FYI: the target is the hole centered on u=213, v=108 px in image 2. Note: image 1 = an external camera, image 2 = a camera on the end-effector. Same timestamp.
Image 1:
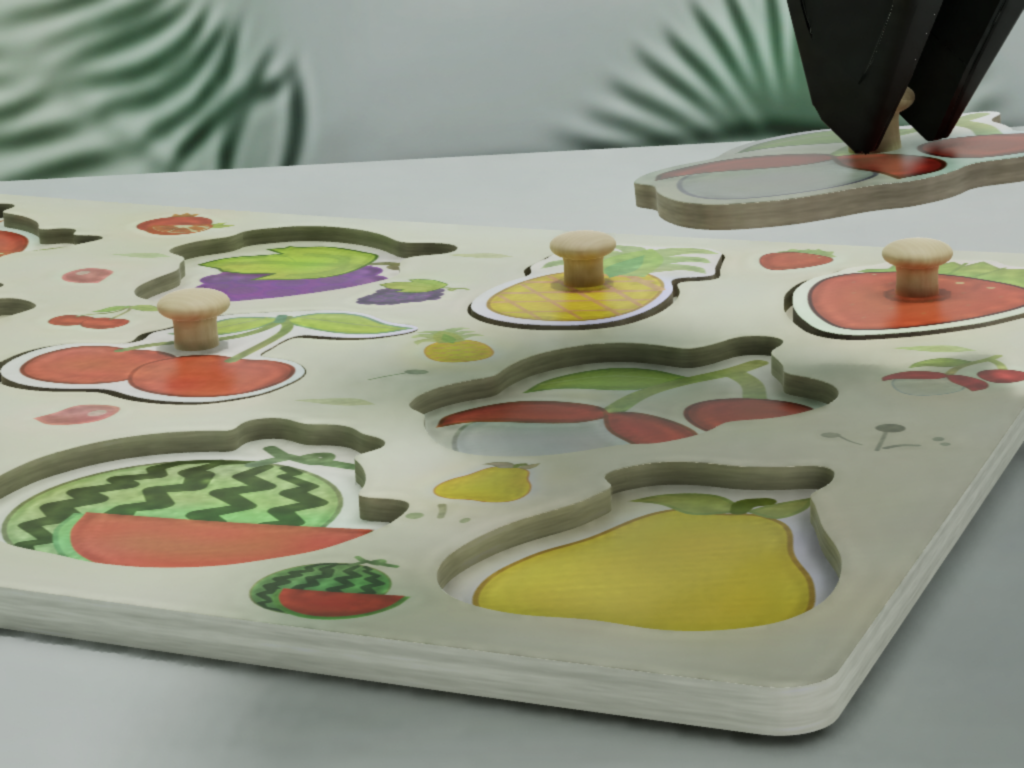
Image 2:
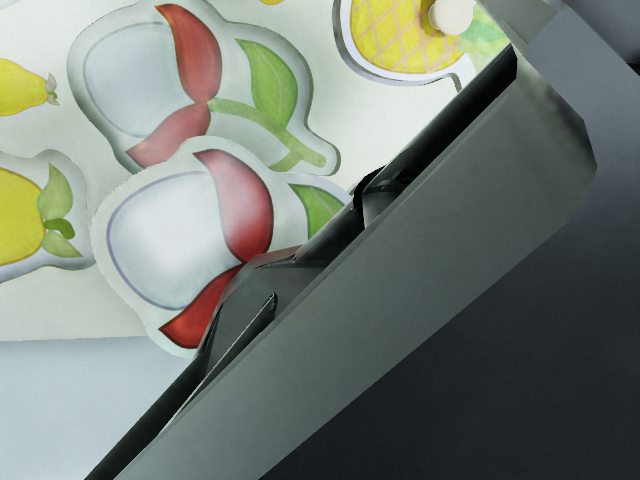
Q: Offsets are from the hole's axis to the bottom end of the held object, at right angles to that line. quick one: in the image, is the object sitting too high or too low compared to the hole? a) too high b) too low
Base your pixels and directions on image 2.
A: b
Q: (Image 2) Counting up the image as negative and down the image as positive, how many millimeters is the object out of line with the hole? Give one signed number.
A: +38 mm
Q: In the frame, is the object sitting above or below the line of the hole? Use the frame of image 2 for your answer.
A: Below
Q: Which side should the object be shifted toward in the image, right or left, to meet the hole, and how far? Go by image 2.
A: Left, 1 mm
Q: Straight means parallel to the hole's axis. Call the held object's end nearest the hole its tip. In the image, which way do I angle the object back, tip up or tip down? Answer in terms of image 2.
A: Tip up
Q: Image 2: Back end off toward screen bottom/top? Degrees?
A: Toward screen top, 5°
